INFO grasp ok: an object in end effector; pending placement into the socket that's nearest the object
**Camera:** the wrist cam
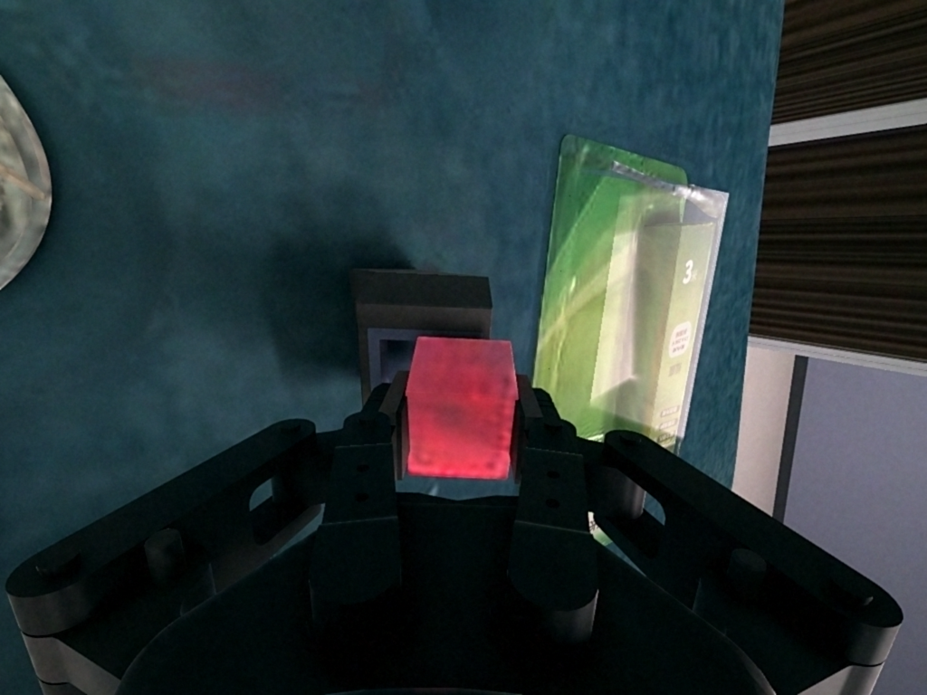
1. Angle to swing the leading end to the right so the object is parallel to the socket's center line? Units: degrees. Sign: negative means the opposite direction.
0
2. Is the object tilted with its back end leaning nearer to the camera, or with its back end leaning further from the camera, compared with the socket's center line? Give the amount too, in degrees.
further, 6°
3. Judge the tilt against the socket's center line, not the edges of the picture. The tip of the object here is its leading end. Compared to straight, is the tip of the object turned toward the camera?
Yes
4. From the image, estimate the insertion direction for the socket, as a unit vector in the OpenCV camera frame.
[0.01, -0.44, 0.90]
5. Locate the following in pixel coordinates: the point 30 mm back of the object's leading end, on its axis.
[460, 430]
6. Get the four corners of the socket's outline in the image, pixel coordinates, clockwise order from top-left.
[379, 339], [471, 343], [466, 422], [382, 419]
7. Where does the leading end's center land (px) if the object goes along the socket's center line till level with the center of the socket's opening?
[462, 371]
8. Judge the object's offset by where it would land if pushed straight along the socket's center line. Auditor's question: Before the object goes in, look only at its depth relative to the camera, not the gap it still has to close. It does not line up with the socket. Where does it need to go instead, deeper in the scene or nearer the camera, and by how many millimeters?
Deeper in the scene, 6.9 mm
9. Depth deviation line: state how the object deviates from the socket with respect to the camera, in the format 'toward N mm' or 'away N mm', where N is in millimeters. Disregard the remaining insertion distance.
toward 6.9 mm
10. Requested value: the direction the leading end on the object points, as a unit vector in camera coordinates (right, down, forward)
[0.02, -0.52, 0.85]
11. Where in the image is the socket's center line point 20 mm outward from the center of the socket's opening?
[420, 410]
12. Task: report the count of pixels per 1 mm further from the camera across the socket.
2.1
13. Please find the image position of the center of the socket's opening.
[425, 382]
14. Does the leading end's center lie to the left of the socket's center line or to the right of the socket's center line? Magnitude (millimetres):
right, 14.6 mm
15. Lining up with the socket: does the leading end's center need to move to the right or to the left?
left
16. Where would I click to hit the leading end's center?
[462, 378]
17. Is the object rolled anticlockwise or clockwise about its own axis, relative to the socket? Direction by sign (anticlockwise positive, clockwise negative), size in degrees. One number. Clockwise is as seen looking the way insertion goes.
0
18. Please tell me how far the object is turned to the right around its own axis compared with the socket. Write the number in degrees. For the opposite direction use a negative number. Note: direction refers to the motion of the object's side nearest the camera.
0
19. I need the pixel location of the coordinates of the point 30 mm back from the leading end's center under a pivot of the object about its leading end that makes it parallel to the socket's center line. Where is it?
[461, 423]
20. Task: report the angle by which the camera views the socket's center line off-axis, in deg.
31°
